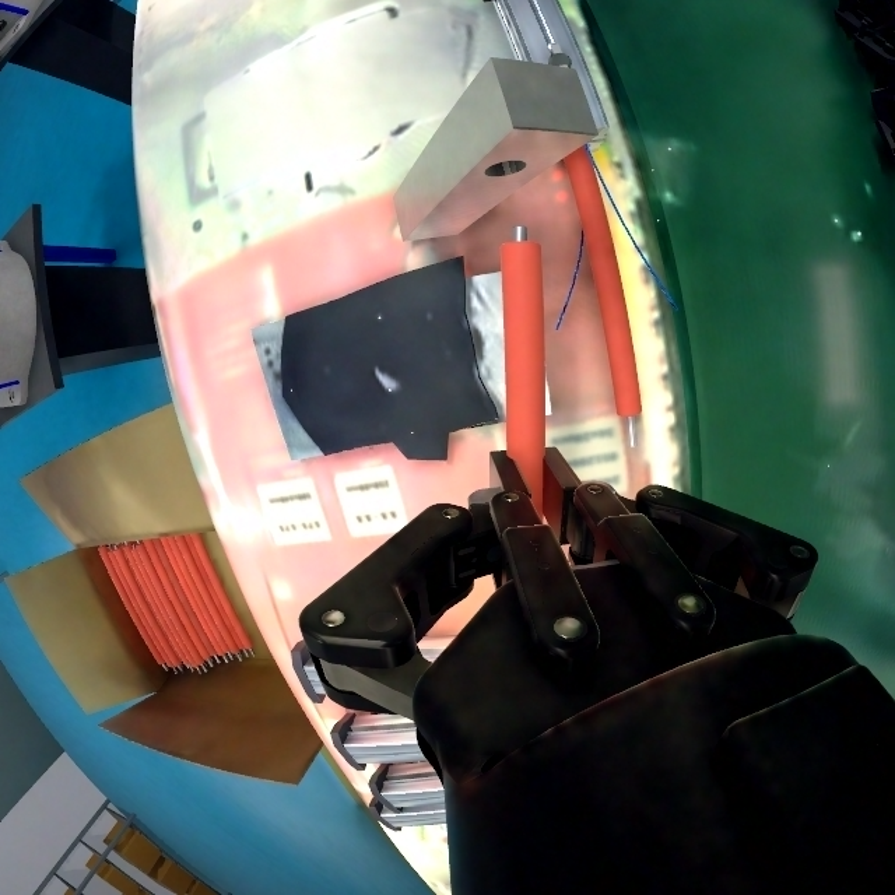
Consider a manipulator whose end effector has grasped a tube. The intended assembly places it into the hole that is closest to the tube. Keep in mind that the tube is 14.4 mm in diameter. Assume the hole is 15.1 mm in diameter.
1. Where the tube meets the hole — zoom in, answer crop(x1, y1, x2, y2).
crop(380, 120, 650, 390)
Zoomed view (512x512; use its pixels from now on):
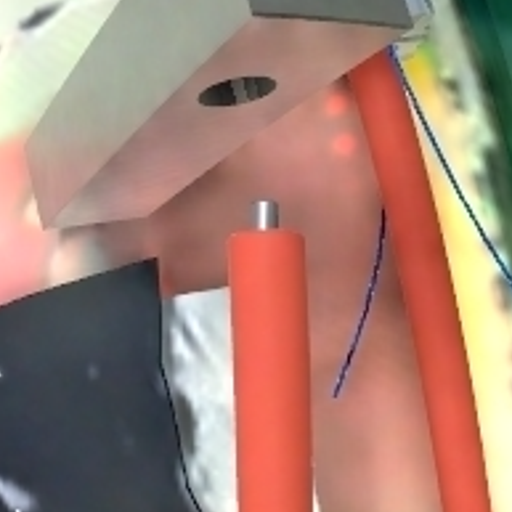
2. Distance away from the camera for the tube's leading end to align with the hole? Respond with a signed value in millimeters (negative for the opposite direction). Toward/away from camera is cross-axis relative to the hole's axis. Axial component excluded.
-3.7
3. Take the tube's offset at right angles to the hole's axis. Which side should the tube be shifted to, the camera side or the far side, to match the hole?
The camera side, 3.7 mm.
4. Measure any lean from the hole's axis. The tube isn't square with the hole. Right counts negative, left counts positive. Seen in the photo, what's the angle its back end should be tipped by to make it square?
-9.7°
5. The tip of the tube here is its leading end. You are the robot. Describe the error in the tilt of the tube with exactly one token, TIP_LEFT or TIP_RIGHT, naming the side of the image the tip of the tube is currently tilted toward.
TIP_RIGHT
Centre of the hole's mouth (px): [237, 91]
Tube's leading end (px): [263, 201]
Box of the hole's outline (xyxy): [197, 76, 276, 106]
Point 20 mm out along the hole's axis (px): [262, 188]
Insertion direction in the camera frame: [-0.21, -0.95, -0.24]
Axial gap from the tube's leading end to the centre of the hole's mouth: 21.7 mm
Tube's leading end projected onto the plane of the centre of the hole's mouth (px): [237, 98]
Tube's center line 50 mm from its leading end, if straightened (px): [318, 458]
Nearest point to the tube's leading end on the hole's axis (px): [264, 197]
